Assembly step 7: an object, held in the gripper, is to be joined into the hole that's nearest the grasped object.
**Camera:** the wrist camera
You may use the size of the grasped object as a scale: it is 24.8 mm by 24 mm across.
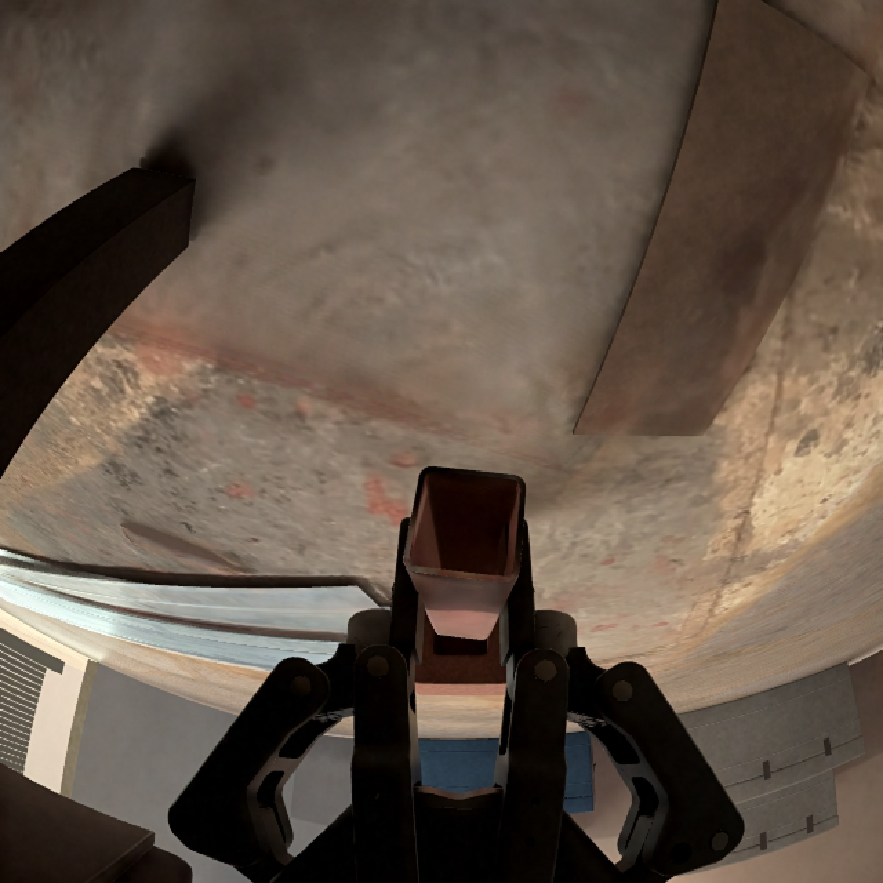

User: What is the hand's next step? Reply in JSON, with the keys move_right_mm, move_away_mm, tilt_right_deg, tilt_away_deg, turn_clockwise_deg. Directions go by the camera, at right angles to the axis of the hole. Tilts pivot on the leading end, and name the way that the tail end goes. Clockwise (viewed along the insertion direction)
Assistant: {"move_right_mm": -2.3, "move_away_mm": -2.4, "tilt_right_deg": 0, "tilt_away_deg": 10, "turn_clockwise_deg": -7}
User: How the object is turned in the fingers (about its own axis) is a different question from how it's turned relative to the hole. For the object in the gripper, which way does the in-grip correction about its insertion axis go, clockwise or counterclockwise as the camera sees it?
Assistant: counterclockwise
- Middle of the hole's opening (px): (459, 627)
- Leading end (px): (464, 610)
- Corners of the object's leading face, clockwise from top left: (441, 580), (495, 586), (488, 640), (433, 633)
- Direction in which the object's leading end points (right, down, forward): [0.04, 0.53, 0.85]
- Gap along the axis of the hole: 1.8 cm
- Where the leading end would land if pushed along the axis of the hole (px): (464, 622)
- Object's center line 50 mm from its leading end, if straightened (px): (464, 560)
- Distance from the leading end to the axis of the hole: 0.3 cm
